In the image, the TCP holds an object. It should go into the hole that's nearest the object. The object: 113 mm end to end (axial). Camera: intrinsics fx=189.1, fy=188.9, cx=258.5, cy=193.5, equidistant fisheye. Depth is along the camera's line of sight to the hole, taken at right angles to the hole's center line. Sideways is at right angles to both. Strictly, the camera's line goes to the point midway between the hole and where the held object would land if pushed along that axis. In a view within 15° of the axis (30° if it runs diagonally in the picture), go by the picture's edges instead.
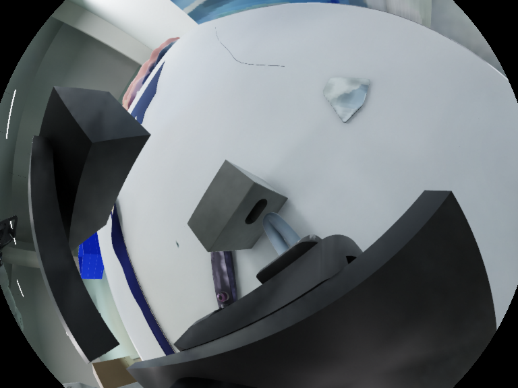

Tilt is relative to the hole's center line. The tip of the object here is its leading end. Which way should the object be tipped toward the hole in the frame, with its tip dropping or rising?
dropping
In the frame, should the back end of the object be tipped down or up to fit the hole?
up
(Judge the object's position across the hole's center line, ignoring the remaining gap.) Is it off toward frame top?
Yes
